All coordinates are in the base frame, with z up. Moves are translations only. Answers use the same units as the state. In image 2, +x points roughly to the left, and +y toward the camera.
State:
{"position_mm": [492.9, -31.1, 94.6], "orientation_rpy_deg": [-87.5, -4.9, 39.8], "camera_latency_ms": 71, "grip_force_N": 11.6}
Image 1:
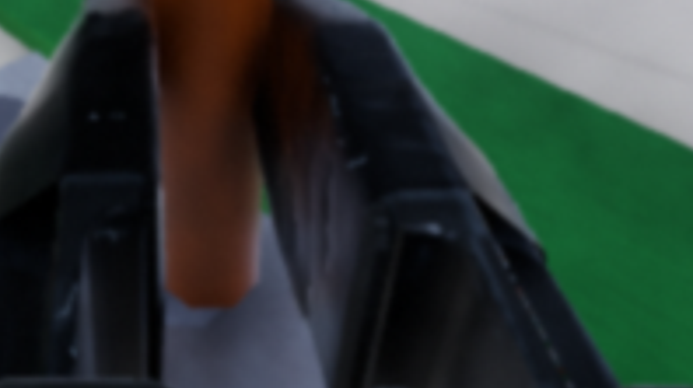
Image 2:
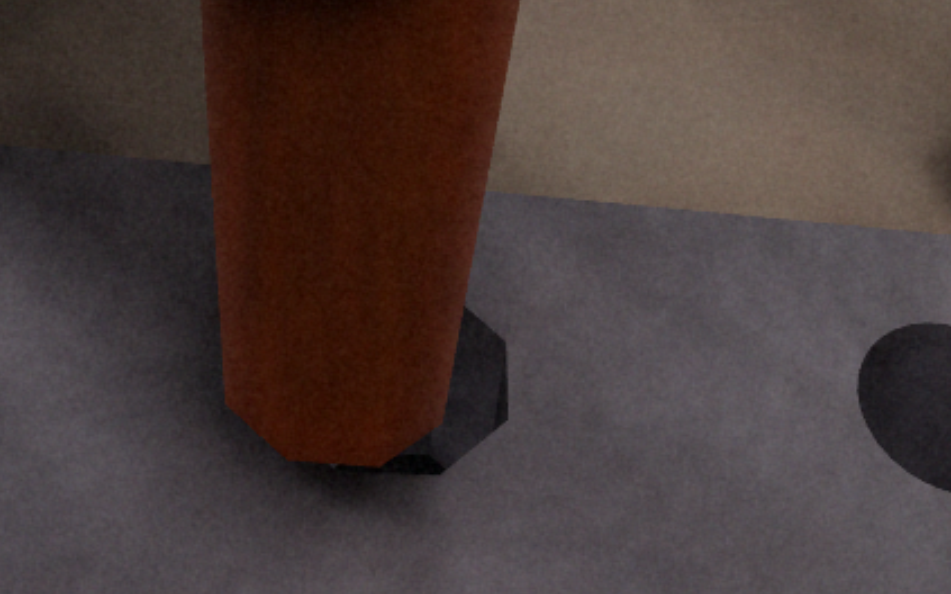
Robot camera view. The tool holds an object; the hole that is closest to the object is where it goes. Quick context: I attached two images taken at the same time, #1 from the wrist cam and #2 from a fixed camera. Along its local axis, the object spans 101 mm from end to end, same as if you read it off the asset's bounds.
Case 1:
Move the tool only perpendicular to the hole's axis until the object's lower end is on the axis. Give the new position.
[488.9, -33.8, 94.6]
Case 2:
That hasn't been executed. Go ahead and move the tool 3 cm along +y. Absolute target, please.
[492.9, -1.1, 94.6]
